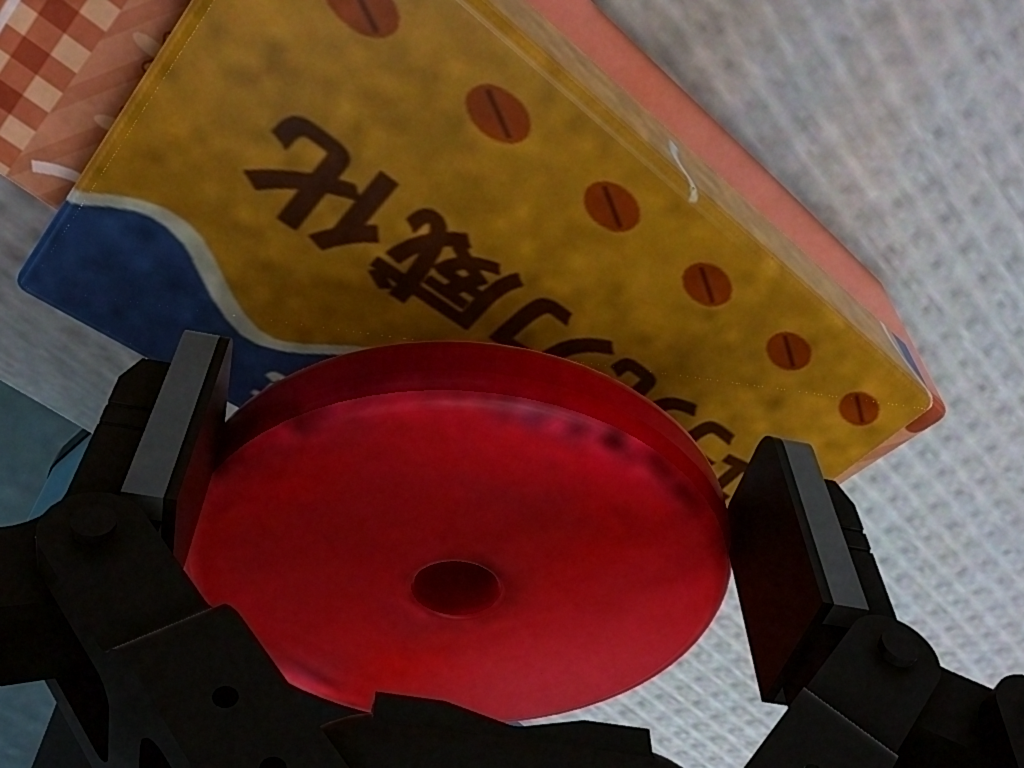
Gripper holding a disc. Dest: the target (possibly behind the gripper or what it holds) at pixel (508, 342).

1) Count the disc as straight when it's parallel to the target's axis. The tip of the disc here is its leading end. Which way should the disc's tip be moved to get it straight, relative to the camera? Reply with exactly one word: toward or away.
away
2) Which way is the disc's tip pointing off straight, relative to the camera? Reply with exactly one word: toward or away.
toward
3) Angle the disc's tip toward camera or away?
away
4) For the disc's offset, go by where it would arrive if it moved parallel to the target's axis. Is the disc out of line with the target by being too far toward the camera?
No
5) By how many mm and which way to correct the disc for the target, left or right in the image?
8.2 mm right
